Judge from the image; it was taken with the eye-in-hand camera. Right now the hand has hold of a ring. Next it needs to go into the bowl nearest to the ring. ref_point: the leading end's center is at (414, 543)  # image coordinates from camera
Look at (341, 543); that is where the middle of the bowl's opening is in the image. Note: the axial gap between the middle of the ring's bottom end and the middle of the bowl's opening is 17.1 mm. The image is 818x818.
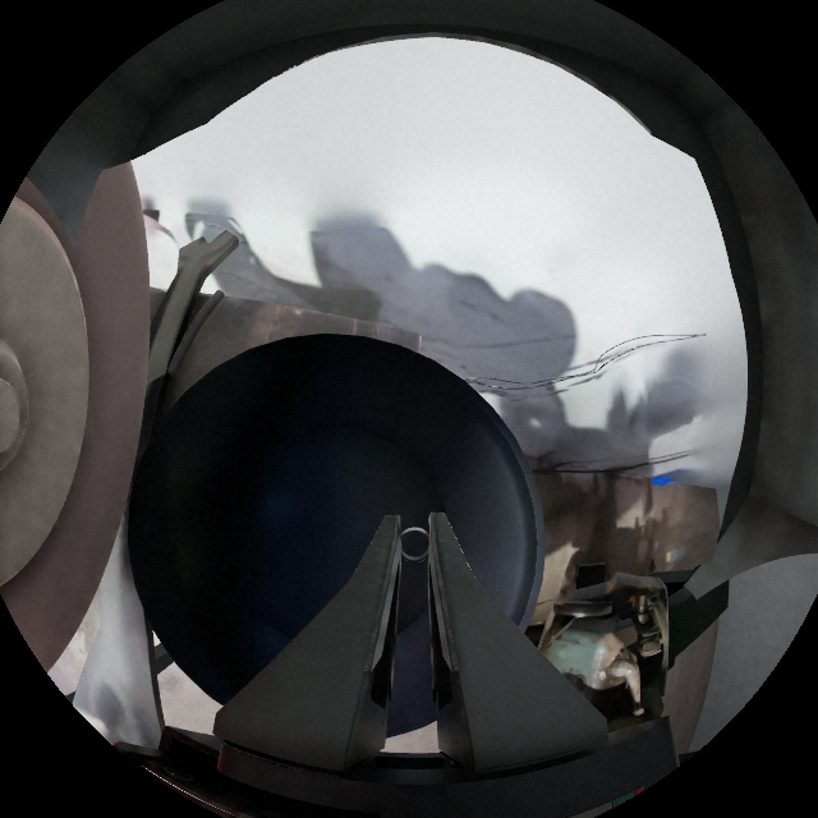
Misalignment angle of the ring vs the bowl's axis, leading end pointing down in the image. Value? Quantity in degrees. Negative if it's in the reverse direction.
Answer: -10

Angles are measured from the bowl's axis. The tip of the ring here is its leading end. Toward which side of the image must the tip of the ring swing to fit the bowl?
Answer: Left

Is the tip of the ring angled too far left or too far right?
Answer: Too far right
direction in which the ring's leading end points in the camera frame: [0.02, 0.22, 0.98]
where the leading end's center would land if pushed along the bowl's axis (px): (403, 542)
